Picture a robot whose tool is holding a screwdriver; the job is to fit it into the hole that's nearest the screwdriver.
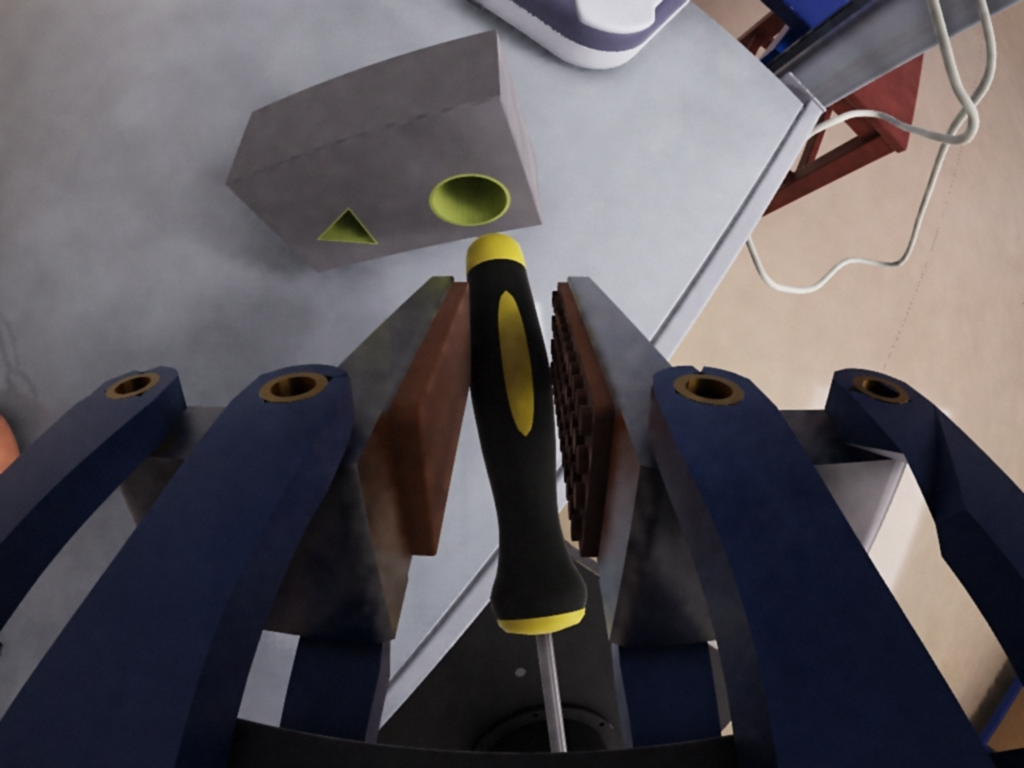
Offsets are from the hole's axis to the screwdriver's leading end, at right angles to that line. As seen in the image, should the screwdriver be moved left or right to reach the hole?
Left
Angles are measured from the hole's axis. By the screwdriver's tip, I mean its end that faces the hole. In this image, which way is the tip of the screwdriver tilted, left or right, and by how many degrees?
Left, 4 degrees
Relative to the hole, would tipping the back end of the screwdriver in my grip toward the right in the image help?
No
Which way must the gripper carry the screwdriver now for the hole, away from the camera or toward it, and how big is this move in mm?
Toward the camera, 5.0 mm.
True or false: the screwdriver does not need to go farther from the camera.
True
